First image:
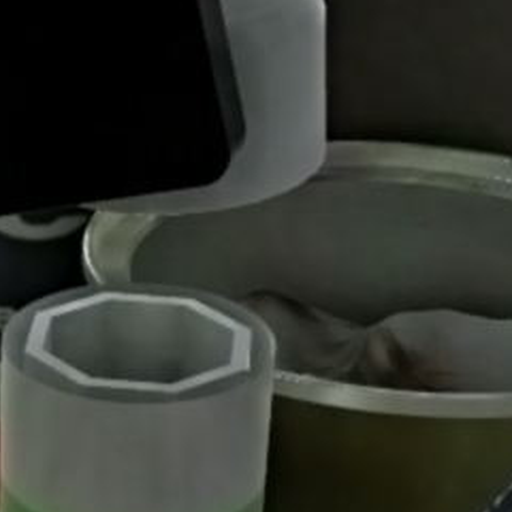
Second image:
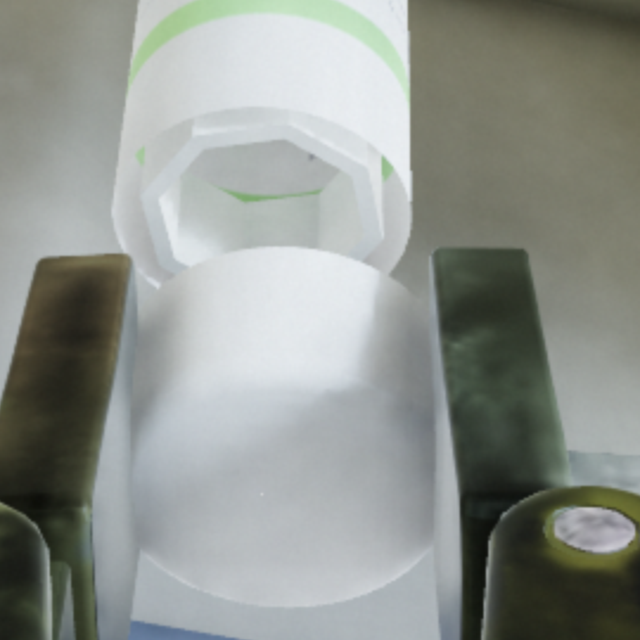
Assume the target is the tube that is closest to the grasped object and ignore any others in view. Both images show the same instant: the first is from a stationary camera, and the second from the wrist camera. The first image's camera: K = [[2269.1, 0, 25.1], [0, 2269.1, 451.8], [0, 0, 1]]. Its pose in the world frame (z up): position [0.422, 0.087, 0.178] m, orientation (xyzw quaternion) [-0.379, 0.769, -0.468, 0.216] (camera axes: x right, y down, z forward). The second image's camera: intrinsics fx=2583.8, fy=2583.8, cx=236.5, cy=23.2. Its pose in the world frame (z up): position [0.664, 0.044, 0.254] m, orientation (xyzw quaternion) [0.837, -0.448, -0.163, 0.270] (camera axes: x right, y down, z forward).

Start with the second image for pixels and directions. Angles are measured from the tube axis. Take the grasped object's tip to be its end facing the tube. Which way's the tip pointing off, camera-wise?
Away from the camera.

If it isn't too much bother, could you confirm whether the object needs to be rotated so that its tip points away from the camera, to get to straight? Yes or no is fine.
No

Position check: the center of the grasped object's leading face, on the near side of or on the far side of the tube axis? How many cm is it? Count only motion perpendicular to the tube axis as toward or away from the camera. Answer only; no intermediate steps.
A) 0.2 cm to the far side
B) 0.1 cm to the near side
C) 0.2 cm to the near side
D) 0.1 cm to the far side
A

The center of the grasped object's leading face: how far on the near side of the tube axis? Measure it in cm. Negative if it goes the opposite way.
-0.2
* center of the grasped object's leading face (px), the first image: x=177, y=159
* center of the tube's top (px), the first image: x=138, y=339
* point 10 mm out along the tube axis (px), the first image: x=144, y=227
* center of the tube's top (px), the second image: x=261, y=218
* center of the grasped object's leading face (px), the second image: x=286, y=371
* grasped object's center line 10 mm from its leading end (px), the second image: x=282, y=460
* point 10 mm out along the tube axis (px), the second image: x=258, y=304
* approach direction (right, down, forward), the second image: [0.03, -0.60, 0.80]
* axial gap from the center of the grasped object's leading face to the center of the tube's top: 1.5 cm
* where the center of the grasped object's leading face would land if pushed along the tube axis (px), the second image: x=289, y=235
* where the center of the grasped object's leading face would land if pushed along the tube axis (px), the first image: x=167, y=332

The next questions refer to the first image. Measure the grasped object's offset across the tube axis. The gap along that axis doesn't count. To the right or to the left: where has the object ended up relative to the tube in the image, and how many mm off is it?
To the right, 2 mm

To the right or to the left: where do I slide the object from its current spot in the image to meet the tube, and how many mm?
To the left, 2 mm

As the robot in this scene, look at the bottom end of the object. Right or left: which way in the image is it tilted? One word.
right

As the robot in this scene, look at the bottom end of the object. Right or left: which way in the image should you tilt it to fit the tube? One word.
left
